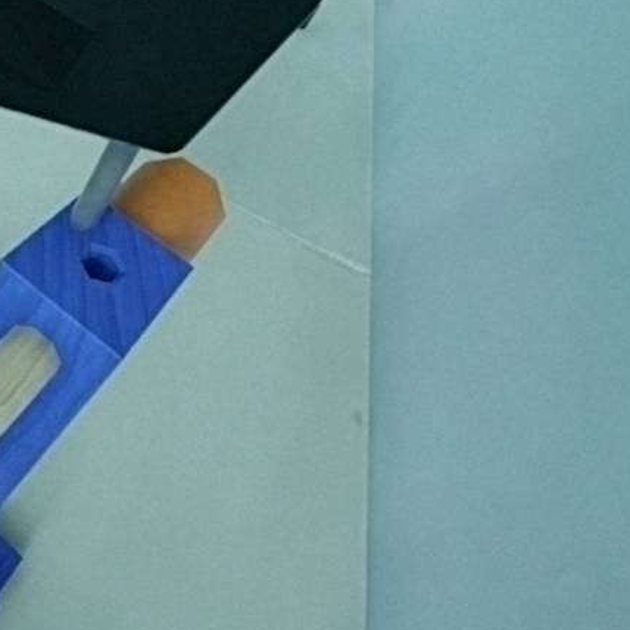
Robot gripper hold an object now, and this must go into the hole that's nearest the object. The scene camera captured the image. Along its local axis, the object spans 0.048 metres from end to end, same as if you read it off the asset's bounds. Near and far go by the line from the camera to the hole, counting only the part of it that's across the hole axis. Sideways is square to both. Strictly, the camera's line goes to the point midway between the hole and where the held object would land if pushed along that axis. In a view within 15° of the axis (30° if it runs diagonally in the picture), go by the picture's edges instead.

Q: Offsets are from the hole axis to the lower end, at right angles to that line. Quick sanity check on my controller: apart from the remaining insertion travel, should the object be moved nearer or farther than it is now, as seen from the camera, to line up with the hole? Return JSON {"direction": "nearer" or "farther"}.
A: {"direction": "nearer"}
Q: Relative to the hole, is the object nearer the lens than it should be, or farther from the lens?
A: Farther
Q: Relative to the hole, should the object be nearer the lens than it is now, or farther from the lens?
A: Nearer
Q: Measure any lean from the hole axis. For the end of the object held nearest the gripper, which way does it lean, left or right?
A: right
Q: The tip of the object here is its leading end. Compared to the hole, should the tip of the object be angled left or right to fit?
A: Right.
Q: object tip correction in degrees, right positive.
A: 2
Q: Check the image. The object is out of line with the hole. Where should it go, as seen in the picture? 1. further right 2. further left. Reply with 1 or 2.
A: 1
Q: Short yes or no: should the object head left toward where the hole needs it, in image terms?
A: No
